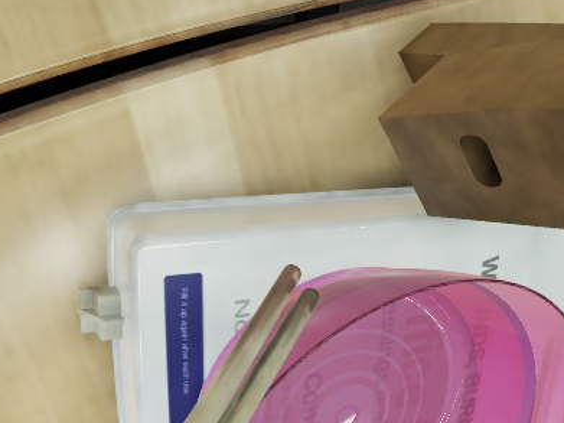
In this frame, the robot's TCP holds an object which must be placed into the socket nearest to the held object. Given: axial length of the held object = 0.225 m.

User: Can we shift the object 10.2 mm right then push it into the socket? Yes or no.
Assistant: No. Tilt the object's rear end 13° left and 10° to the far side, pivoting on its leading end. Then make that move, and slide it straight in.
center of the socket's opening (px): x=480, y=161
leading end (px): x=304, y=279
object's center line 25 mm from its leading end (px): x=242, y=382
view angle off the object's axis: 60°
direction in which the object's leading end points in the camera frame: [0.49, -0.69, 0.54]
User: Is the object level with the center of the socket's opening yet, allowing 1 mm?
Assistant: no
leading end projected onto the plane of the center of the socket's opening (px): x=450, y=130
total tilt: 16°
